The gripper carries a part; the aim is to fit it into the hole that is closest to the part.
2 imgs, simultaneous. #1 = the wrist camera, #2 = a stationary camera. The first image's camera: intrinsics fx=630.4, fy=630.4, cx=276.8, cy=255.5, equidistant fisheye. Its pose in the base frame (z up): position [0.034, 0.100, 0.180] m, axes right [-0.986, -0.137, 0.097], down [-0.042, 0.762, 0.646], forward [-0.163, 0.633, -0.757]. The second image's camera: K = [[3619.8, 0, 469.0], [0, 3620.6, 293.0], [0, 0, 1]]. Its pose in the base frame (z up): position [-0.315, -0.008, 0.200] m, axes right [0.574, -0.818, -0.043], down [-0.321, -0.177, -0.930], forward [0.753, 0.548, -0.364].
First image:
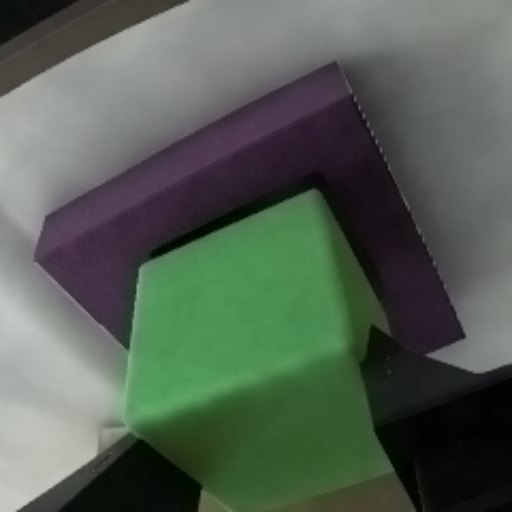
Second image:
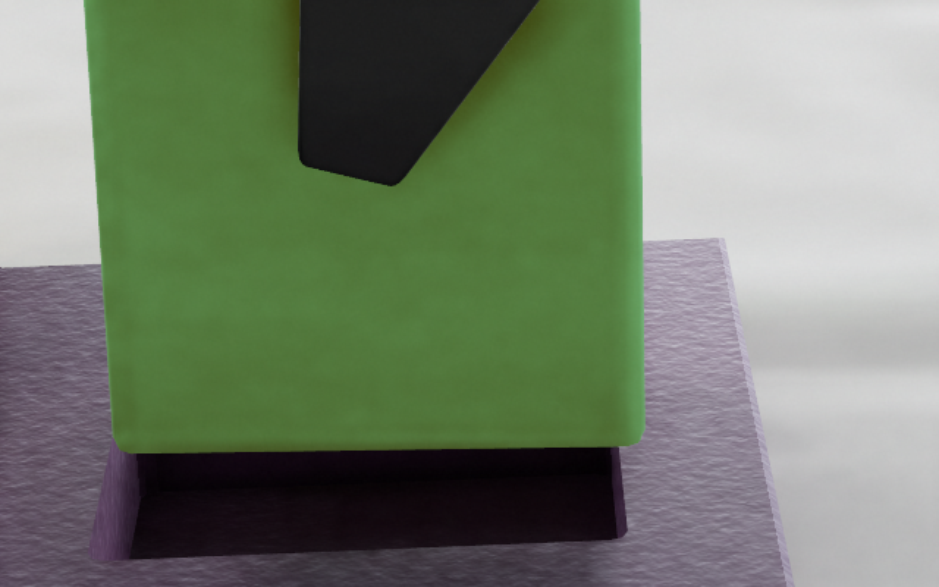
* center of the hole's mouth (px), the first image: [275, 275]
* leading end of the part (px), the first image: [268, 290]
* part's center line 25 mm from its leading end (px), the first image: [274, 348]
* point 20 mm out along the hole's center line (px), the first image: [281, 318]
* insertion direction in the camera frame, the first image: [-0.10, -0.65, 0.76]
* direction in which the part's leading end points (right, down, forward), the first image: [-0.08, -0.64, 0.76]
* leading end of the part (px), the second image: [390, 358]
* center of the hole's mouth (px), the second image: [363, 440]
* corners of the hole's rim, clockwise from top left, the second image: [130, 354], [606, 334], [628, 539], [85, 561]
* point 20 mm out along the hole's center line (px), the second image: [354, 286]
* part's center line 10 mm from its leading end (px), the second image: [387, 280]
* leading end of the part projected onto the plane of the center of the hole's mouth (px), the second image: [394, 434]
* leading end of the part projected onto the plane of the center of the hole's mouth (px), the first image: [266, 269]

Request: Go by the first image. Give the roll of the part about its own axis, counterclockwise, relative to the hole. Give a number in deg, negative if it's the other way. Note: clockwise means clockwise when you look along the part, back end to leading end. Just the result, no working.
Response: -2

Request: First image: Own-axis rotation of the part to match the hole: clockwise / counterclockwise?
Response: counterclockwise

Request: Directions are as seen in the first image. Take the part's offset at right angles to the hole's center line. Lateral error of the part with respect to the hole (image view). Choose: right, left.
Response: Left

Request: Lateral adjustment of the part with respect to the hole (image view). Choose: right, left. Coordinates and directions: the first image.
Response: Right

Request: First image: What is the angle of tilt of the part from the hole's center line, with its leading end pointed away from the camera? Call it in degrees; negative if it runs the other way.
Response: 1

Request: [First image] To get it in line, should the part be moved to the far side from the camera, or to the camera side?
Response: To the far side from the camera, 2.9 mm.

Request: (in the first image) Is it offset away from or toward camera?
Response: Toward

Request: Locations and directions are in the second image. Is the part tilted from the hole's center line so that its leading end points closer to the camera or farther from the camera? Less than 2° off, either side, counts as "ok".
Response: ok

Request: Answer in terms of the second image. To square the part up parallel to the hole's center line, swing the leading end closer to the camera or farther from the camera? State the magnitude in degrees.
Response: 1° farther
